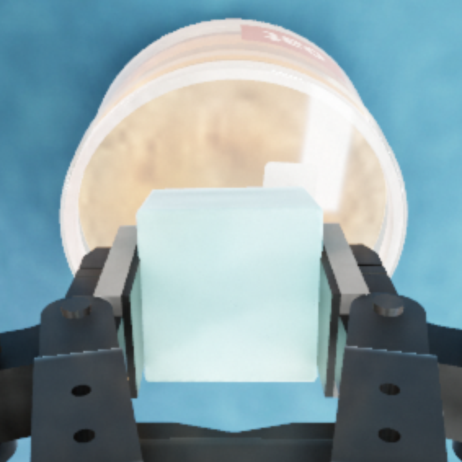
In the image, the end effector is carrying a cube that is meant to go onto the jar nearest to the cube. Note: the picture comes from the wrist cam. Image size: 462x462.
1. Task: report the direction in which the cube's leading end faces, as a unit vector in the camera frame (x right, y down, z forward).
[0.04, -0.26, 0.97]
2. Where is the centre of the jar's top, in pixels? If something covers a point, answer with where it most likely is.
[231, 237]
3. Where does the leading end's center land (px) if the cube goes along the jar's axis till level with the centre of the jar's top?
[228, 237]
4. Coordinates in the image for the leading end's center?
[228, 262]
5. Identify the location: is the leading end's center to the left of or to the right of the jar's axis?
left
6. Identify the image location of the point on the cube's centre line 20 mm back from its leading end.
[229, 284]
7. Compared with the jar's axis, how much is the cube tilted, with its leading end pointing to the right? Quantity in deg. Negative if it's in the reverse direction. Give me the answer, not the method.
0
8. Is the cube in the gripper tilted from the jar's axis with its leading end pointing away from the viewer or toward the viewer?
away
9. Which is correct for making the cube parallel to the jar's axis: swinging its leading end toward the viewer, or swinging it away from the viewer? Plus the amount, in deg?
toward, 18 degrees
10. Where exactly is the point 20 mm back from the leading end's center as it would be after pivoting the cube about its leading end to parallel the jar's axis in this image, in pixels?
[229, 310]
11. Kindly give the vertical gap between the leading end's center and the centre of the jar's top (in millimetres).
11.9 mm
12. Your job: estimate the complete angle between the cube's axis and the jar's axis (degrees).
18 degrees
